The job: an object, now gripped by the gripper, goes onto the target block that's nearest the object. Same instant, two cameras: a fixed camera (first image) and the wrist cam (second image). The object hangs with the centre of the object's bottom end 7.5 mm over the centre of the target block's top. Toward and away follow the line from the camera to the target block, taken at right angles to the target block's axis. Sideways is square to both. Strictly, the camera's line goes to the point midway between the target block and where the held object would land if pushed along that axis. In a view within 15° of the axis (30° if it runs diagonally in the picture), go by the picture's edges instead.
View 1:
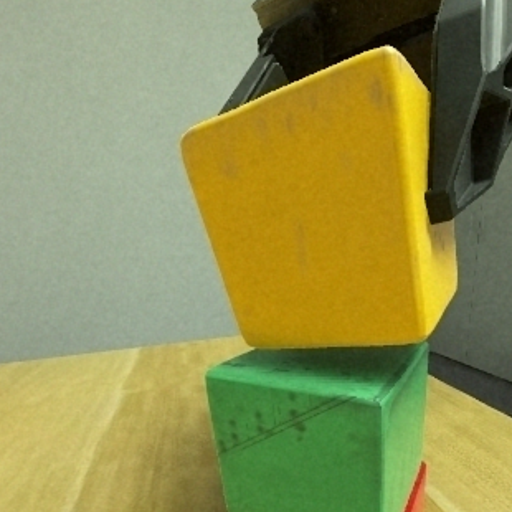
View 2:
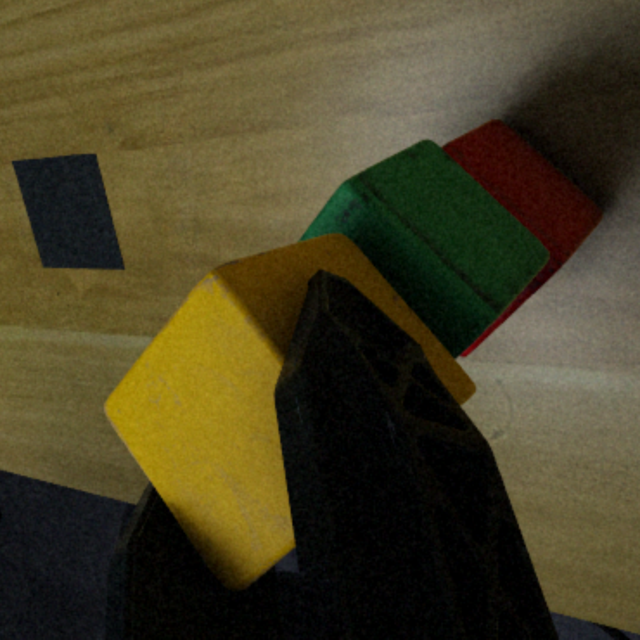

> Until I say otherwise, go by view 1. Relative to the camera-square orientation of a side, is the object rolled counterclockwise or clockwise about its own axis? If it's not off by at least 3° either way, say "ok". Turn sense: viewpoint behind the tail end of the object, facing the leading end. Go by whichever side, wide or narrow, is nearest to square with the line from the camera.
Clockwise
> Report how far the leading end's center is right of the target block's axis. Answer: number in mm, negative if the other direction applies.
8.0
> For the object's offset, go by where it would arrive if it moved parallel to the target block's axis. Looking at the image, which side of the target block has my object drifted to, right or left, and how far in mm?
Right, 8.0 mm
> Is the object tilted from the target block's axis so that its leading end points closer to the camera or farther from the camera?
Farther
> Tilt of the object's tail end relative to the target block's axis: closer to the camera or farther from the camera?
Closer
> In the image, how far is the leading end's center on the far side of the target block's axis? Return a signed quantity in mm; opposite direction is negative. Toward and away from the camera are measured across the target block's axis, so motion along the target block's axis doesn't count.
3.2
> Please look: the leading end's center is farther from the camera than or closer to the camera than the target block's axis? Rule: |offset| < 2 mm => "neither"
Farther
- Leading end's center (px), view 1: (362, 318)
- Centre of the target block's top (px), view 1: (330, 352)
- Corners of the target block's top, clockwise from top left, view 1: (198, 370), (301, 327), (430, 339), (384, 400)
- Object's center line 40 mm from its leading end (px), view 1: (326, 121)
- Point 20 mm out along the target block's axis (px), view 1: (326, 264)
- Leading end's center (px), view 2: (348, 365)
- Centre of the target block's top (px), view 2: (360, 311)
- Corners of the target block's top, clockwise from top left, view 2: (341, 177), (491, 326), (378, 432), (253, 299)
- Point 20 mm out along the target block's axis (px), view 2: (306, 354)
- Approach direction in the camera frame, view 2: [0.53, -0.31, 0.79]
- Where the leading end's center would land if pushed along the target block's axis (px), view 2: (367, 349)
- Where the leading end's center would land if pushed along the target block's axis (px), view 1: (362, 347)
